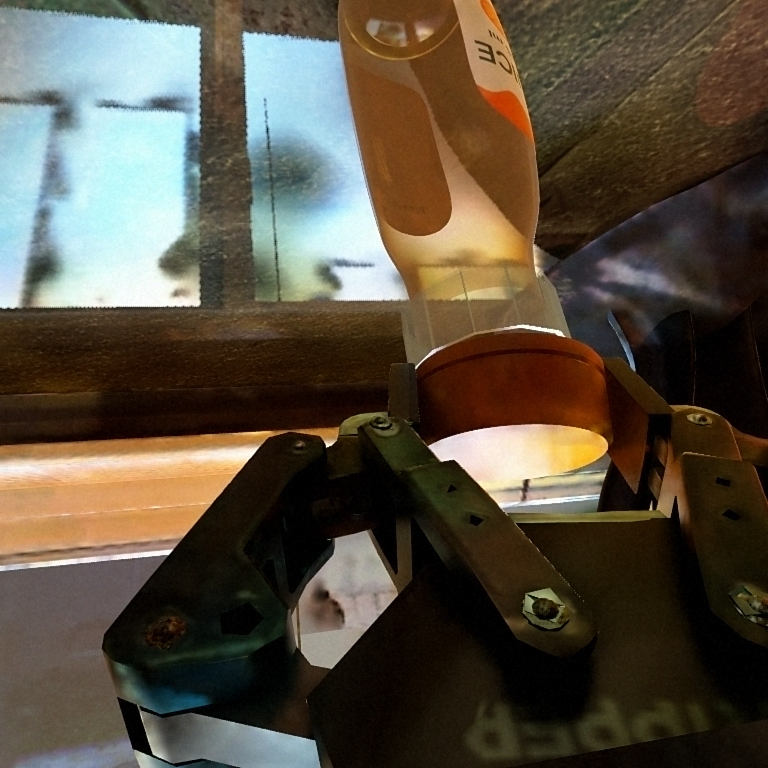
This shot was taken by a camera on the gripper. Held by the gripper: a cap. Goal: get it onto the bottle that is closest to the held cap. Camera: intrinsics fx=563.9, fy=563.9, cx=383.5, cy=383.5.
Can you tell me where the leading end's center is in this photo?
(503, 378)
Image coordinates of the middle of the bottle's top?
(490, 369)
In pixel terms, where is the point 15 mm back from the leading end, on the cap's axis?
(508, 426)
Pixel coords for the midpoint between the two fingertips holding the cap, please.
(499, 385)
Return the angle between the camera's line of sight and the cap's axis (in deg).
64
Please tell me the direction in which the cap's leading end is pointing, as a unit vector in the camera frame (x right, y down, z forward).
[0.00, -0.90, 0.43]
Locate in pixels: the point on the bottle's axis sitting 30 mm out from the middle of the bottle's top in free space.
(514, 467)
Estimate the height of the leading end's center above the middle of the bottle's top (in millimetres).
4
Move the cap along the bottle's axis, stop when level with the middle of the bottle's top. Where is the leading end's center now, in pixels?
(500, 366)
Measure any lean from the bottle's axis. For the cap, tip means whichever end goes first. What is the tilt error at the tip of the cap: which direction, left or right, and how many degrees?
Right, 7°
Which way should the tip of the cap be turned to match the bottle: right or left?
Left
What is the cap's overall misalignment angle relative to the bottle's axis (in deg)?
7
